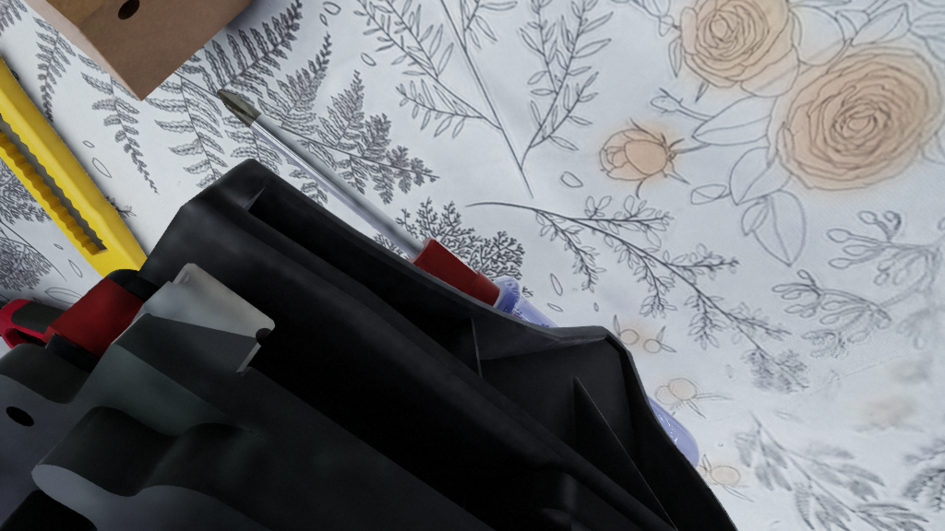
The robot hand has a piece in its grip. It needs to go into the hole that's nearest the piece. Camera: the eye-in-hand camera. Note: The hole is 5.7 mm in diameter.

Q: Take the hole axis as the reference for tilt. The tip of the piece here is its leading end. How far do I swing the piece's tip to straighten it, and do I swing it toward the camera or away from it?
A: 3°, away from the camera

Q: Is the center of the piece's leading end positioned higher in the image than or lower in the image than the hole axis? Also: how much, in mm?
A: lower, 0.4 mm

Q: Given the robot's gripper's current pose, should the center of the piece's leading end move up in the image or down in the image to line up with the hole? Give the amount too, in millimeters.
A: up, 0.4 mm

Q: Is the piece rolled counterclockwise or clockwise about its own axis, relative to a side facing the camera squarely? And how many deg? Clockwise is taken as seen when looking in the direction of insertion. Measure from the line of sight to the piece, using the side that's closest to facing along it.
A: clockwise, 10 deg

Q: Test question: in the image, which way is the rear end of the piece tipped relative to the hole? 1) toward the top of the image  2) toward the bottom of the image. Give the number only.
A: 1
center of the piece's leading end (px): (218, 90)
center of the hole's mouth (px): (129, 9)
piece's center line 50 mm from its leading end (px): (394, 232)
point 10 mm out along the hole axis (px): (168, 44)
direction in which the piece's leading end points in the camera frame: [-0.74, -0.61, -0.28]
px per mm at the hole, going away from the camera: 2.5
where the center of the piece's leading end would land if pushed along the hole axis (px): (128, 11)
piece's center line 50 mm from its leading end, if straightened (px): (387, 241)
